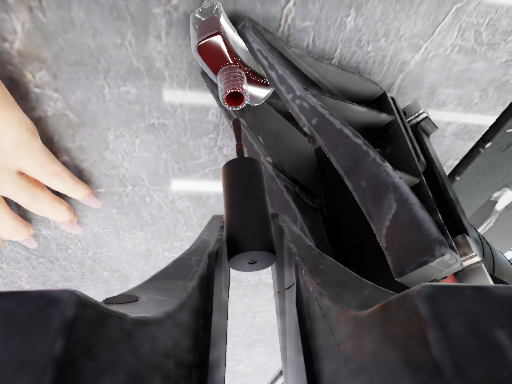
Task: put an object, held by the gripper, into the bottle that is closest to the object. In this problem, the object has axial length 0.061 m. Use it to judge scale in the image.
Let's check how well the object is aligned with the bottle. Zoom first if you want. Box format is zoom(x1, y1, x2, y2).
zoom(180, 80, 300, 200)
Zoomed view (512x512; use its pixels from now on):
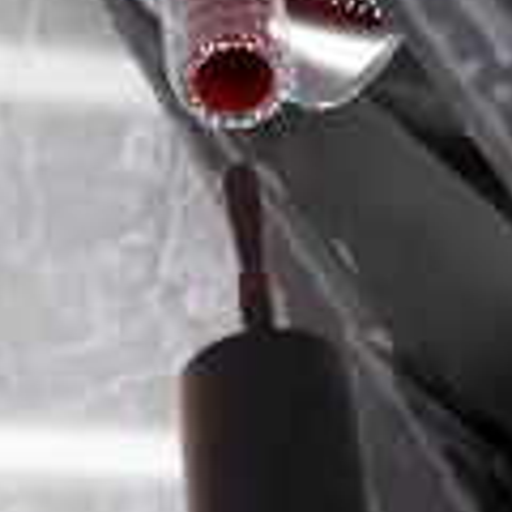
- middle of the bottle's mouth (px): (233, 82)
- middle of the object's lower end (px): (239, 171)
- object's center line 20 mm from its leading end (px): (258, 339)
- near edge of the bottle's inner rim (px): (230, 49)
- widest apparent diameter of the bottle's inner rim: 80 px
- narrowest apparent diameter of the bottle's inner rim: 64 px
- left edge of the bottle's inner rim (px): (193, 86)
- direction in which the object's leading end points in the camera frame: [-0.11, -0.81, 0.57]
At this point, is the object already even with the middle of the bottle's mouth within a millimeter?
no
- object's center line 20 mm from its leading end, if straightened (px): (257, 330)
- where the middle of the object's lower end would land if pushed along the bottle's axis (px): (234, 123)
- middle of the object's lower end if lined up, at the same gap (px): (239, 130)
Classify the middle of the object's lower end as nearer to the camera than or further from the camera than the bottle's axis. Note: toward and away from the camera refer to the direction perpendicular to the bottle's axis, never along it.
further
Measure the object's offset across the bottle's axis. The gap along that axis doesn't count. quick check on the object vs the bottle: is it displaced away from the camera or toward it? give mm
away from the camera, 4.8 mm
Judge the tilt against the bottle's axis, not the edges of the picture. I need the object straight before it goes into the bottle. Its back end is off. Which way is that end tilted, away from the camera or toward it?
Away from the camera.
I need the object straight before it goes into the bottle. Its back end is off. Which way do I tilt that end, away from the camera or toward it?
Toward the camera.
